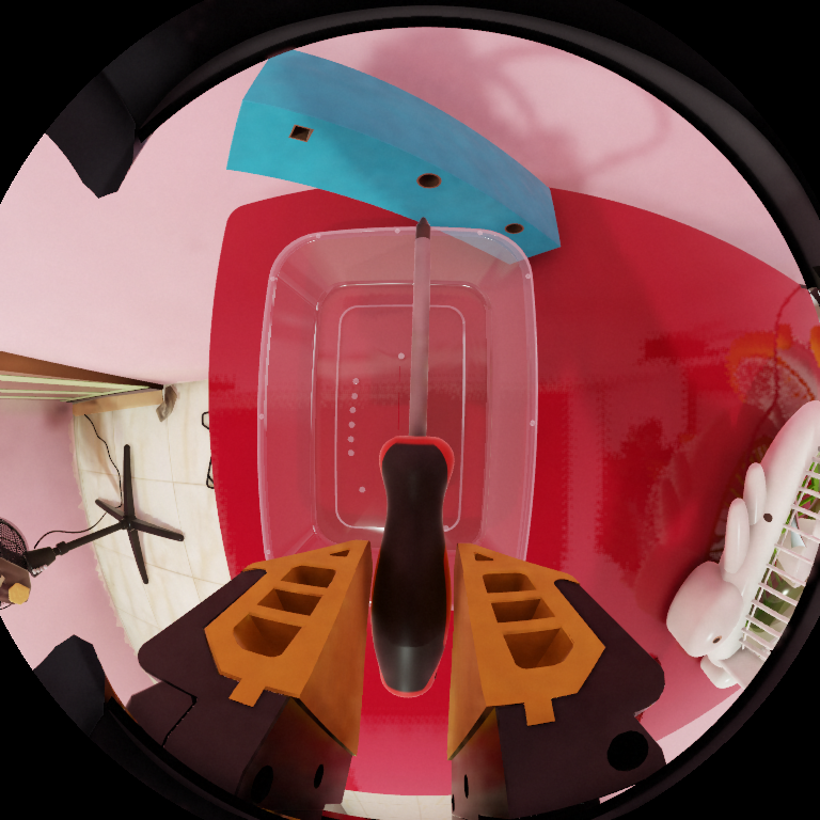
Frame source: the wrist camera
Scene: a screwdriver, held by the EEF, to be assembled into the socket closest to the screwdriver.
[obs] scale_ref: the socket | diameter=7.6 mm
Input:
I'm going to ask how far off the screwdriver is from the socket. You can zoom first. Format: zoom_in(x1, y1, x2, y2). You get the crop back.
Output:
zoom_in(300, 140, 490, 330)
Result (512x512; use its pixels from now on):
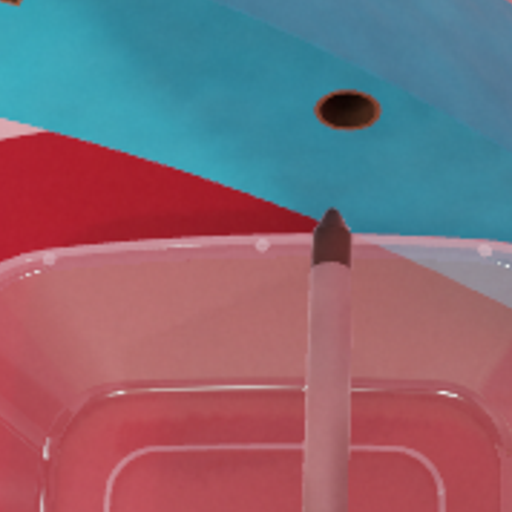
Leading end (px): x=332, y=210
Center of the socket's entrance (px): x=347, y=110
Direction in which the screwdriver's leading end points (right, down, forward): [0.03, -1.00, 0.02]
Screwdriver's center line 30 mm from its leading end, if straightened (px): x=329, y=437
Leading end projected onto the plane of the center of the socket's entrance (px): x=333, y=79
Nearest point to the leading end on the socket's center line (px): x=347, y=239
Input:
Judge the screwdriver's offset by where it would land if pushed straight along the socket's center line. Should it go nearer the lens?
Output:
No
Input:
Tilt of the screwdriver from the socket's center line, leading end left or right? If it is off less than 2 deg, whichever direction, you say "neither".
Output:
neither
